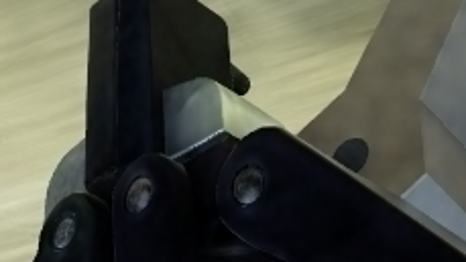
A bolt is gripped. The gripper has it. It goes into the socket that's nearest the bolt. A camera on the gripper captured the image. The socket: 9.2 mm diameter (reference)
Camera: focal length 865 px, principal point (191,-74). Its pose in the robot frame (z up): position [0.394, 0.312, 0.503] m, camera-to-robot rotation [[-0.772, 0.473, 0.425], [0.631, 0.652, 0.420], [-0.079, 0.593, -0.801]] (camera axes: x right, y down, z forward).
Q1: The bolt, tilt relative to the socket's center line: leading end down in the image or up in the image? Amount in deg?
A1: Can't tell exactly from this view: somewhere between 9.0° up and 21.0° down. A closer look or another angle would help.
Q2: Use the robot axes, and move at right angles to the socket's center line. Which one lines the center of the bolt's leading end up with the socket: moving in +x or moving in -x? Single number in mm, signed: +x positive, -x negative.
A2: -3.3
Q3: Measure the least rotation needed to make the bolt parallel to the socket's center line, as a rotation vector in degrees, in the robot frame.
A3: [-1, 0, -3]
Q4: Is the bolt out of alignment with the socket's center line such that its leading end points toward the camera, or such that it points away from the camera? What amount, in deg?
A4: Can't tell exactly from this view: somewhere between 18.0° toward and 13.0° away. I'd look again from closer, or from another side.
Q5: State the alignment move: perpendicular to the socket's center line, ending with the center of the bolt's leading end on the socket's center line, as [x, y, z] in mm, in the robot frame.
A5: [-3.3, 0.0, -3.3]
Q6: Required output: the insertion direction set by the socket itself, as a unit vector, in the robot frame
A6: [0.00, 1.00, 0.00]
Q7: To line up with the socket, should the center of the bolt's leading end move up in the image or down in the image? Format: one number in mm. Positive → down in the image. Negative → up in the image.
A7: -4.6
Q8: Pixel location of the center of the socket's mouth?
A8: (349,157)
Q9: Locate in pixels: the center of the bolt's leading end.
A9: (244,88)
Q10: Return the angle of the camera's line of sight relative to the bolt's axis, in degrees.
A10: 57.2
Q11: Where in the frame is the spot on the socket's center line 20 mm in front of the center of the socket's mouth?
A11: (293,102)
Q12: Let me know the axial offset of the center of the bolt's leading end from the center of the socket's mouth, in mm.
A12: 31.3
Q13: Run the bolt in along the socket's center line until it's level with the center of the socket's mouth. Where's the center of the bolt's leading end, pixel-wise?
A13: (336,176)
